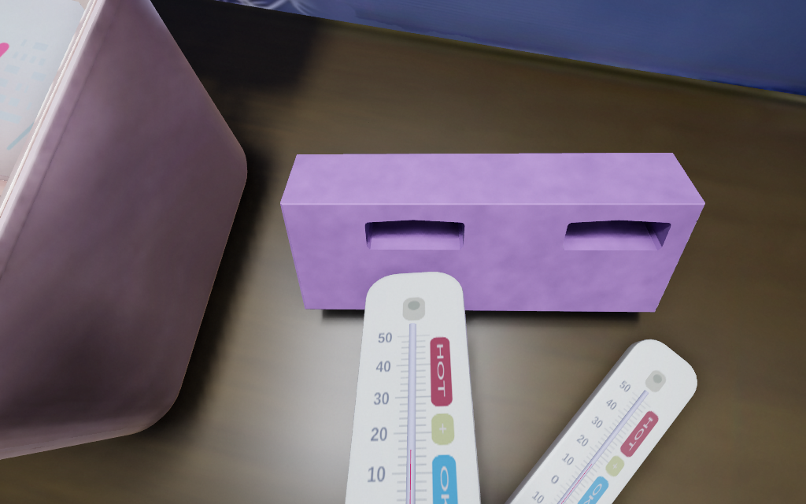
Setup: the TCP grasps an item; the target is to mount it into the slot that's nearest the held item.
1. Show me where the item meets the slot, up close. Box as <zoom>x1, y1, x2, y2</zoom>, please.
<zoom>210, 44, 670, 504</zoom>
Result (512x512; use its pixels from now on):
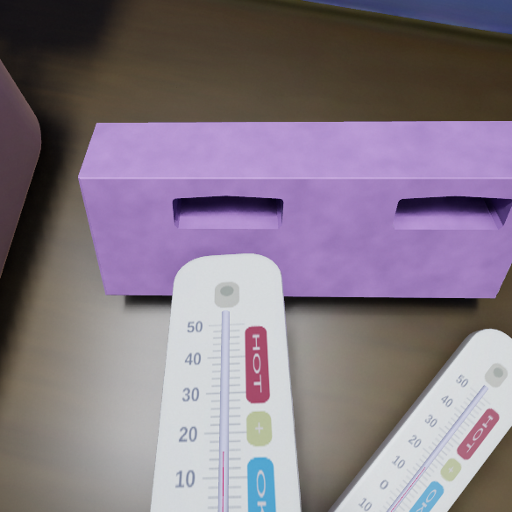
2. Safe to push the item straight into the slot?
No. Twist the item 5° clockwise, as seen from its tail end. Then guide it straight in.
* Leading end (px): [228, 263]
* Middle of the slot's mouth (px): [227, 212]
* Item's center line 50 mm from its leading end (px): [227, 416]
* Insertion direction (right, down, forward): [0.03, -0.68, 0.73]
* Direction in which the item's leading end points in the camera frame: [0.02, -0.68, 0.73]
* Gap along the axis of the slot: 22.5 mm
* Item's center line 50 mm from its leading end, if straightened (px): [225, 416]
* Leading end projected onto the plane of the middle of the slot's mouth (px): [229, 213]
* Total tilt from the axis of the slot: 1°
